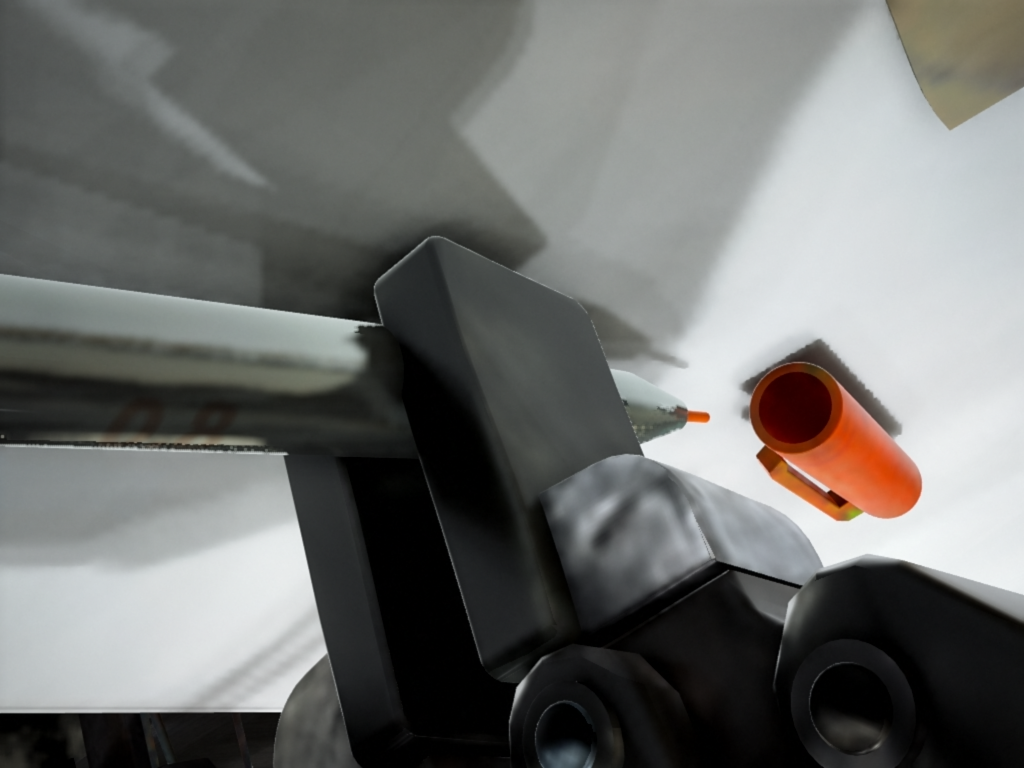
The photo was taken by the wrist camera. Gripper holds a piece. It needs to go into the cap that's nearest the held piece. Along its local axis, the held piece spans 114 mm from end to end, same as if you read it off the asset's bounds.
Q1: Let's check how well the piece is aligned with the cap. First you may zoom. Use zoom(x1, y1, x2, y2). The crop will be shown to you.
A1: zoom(570, 280, 880, 590)
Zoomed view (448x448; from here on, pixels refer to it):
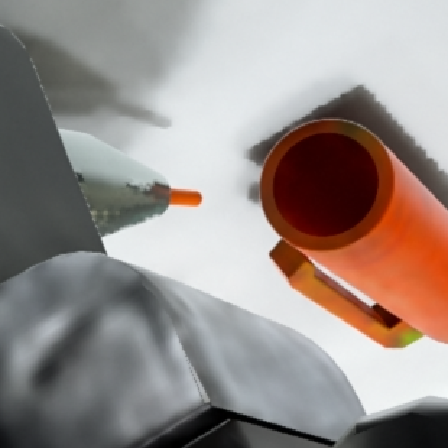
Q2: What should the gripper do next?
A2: Swing the piece's tail end 9.1° to the right and 9.3° toward the top of the picture, pivoting on its leading end. Move the piece 7.2 mm to the right and 3.8 mm toward the top of the picture. Then slide it straight in.
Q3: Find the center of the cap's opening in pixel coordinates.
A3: (324, 184)
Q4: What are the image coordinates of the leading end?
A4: (195, 198)
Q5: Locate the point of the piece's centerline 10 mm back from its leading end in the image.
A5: (136, 193)
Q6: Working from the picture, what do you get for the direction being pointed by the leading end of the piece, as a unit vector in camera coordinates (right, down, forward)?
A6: [0.59, 0.06, 0.80]
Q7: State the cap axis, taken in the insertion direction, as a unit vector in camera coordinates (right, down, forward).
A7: [0.47, 0.24, 0.85]
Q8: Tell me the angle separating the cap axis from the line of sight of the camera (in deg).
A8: 20.1°
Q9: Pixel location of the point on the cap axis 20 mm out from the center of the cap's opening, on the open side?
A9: (258, 128)
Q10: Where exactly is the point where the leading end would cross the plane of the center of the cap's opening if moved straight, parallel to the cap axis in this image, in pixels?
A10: (249, 234)
